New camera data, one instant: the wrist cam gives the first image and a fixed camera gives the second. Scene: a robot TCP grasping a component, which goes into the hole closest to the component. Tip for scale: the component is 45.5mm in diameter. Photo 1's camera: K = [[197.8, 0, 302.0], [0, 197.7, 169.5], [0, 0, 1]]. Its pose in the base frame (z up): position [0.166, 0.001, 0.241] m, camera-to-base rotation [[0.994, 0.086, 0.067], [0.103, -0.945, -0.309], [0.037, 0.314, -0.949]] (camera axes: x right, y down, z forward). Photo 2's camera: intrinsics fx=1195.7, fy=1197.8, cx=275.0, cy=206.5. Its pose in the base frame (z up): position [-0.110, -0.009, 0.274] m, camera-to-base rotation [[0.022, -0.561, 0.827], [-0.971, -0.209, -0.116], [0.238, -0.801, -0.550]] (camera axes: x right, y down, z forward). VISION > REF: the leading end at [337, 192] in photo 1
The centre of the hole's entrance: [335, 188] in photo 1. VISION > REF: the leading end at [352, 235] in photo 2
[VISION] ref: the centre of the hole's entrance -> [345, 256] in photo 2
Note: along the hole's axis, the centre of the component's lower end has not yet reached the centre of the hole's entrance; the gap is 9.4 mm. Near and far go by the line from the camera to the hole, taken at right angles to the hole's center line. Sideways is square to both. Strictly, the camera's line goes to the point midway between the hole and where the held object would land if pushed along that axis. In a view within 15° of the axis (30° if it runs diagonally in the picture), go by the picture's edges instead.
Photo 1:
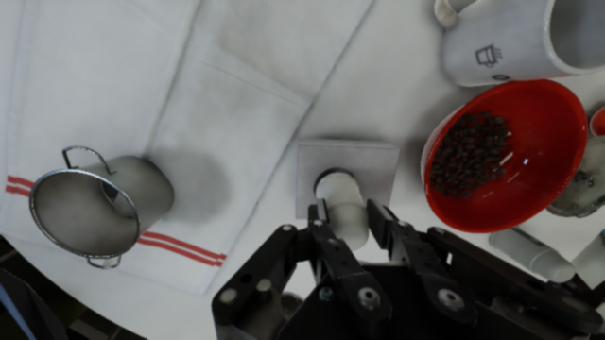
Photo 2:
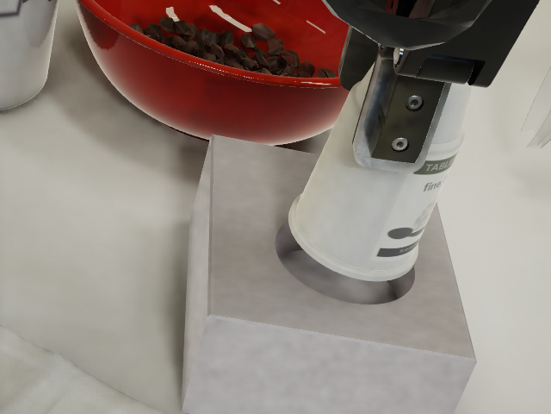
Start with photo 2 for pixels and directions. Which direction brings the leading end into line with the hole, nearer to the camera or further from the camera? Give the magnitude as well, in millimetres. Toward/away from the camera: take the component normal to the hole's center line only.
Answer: further, 0.4 mm
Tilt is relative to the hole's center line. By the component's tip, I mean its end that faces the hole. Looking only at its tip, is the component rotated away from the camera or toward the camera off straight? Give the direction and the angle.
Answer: Away from the camera, 2°
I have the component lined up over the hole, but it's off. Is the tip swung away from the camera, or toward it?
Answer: Away from the camera.
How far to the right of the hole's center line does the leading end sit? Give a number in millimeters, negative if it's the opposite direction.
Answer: -0.1
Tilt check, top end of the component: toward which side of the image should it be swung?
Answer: Left
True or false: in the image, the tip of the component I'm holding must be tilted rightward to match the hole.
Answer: True
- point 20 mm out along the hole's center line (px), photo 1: [339, 196]
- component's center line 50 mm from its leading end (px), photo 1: [346, 220]
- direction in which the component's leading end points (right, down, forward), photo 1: [0.02, -0.37, 0.93]
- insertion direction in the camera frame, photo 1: [-0.04, -0.31, 0.95]
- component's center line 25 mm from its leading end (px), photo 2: [377, 178]
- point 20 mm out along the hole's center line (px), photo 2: [361, 209]
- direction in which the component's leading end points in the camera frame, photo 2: [-0.29, 0.76, 0.58]
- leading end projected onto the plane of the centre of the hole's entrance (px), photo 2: [344, 257]
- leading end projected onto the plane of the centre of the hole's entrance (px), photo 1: [335, 188]
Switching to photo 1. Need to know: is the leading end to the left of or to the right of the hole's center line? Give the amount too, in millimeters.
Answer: left, 0.2 mm
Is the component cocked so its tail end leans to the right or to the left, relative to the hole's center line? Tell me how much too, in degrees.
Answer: left, 4 deg
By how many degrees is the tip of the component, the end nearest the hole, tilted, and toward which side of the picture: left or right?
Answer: 4° to the right
